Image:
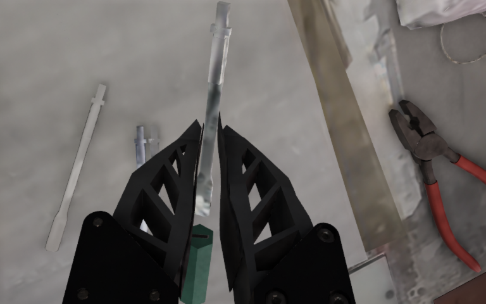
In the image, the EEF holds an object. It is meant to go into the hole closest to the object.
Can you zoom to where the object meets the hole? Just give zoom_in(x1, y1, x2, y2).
zoom_in(150, 160, 260, 270)
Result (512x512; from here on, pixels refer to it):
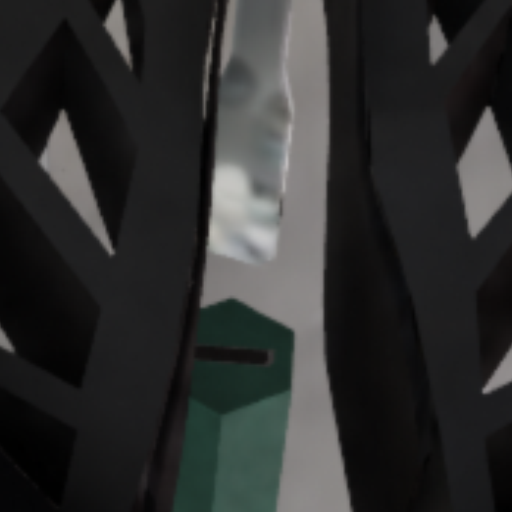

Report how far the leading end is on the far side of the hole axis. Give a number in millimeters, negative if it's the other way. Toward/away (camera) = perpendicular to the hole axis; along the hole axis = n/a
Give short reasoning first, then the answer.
Leading end at x=235, y=256, hole at x=227, y=354
Gap along the axis ≈ 19.2 mm
Pushed straight in, it lands at x=222, y=385
Its miss has a component of 30.7 px to the near side
Scale that way ≈ 7.6 px/mm
Offset = 30.7 / 7.6 = 4.0 mm
Final answer: -4.0

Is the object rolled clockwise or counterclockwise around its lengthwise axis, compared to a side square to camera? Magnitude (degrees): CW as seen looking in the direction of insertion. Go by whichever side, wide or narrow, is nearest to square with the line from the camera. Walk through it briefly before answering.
Across its leading end, its midline runs from x=197, y=245 to x=273, y=268
Square to the camera, that would run from x=195, y=252 to x=275, y=261
So it's rolled about 16° clockwise
Final answer: 16° clockwise

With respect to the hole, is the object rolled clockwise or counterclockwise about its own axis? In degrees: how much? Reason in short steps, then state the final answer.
Across its leading end, its midline runs from x=197, y=245 to x=273, y=268
Matched to the hole, that would run from x=195, y=253 to x=275, y=260
So it's rolled about 17° clockwise
Final answer: 17° clockwise

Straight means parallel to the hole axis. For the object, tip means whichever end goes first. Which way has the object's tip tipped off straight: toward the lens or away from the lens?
Toward the lens, by 4°.

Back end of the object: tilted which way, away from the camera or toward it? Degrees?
Away from the camera, 4°

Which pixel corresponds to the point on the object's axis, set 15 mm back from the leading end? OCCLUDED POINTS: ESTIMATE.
x=248, y=137

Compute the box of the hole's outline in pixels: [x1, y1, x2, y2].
[186, 344, 267, 364]

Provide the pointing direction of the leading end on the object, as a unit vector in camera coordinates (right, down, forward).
[-0.14, 0.82, 0.56]

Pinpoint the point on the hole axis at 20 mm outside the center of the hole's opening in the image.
x=240, y=221

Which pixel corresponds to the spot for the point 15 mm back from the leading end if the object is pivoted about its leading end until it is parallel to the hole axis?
x=246, y=145

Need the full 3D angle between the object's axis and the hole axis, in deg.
4

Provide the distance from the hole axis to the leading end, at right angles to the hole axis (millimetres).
4.1
